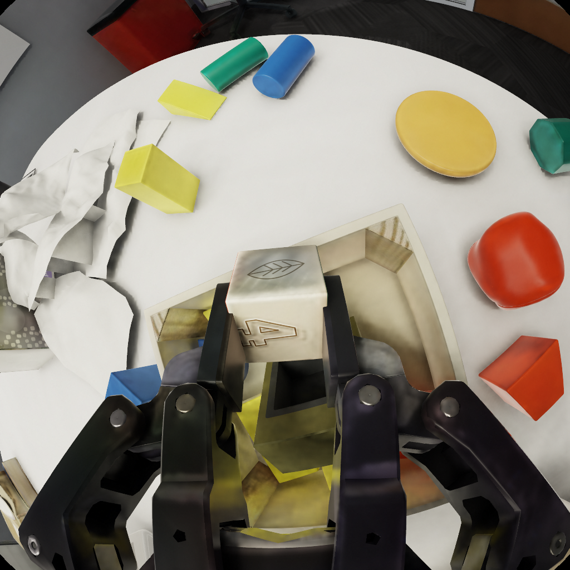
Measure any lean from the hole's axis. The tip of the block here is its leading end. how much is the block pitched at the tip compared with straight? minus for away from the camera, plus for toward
-18°
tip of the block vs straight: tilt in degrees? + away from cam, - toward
+18°
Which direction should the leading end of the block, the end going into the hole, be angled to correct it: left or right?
right
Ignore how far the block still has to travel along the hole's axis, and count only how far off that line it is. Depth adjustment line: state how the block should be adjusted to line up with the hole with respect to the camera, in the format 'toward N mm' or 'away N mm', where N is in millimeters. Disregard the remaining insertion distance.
away 1.5 mm
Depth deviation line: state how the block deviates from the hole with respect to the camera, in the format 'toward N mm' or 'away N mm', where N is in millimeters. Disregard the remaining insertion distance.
toward 1.5 mm
